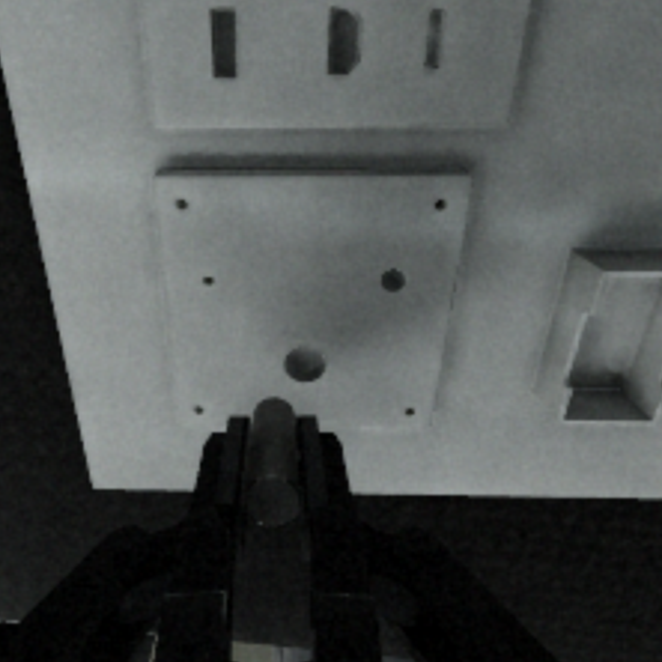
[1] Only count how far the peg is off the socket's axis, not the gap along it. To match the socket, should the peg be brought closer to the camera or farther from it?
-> Closer
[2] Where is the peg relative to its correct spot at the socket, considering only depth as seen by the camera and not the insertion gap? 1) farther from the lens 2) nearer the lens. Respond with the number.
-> 1
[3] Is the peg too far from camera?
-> Yes
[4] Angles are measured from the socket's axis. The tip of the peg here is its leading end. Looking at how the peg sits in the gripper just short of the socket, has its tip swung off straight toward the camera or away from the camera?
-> Its tip has swung 12° away from the camera.
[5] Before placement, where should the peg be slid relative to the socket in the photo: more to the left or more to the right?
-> It should be slid more to the right.
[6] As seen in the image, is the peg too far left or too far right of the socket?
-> Too far left
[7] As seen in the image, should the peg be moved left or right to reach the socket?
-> Right
